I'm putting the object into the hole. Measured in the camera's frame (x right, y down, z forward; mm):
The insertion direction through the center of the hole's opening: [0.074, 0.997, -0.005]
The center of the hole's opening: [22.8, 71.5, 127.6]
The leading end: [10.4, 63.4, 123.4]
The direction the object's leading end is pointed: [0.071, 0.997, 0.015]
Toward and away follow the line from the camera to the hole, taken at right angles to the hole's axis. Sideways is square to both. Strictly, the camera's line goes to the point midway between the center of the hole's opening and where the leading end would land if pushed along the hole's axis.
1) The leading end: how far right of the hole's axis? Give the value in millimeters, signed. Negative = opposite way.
-11.4

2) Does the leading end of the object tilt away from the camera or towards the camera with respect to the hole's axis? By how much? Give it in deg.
Away, 1°

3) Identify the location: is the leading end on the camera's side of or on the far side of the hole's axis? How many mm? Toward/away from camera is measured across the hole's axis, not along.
Camera's side, 5.3 mm

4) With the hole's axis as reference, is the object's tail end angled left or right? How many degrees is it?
0°
